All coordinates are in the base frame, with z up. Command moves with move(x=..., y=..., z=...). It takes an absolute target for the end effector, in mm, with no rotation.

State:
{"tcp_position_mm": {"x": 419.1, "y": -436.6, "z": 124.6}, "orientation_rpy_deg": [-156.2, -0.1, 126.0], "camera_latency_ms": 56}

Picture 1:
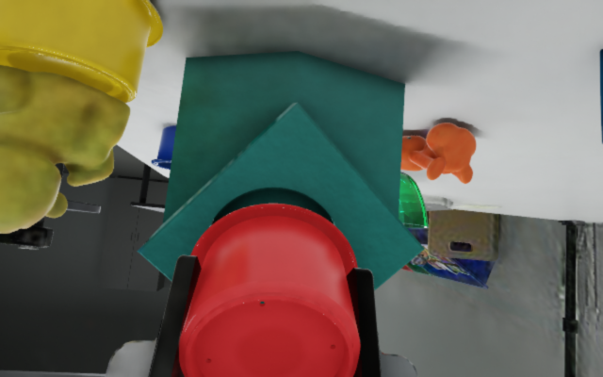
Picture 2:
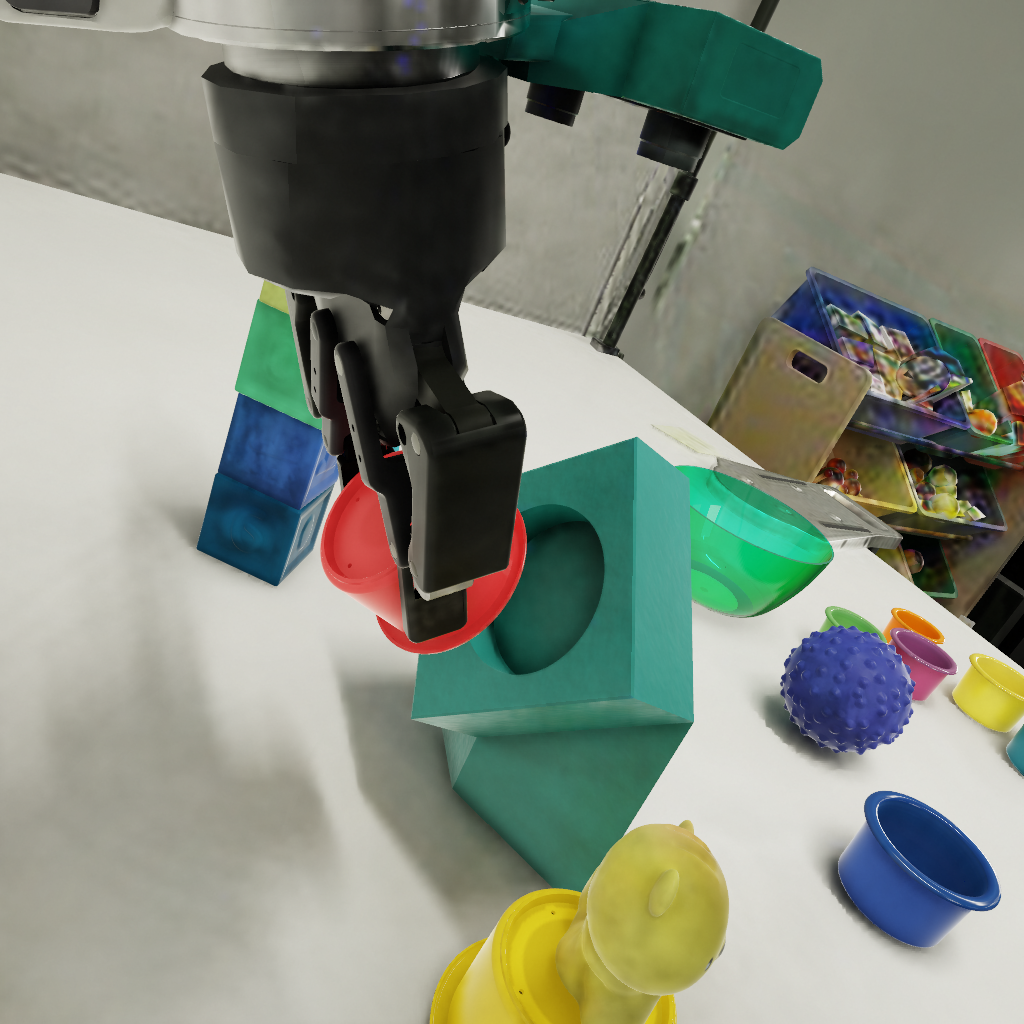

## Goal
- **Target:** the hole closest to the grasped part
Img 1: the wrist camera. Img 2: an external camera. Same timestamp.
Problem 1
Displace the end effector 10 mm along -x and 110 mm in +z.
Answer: move(x=409.1, y=-436.6, z=234.6)
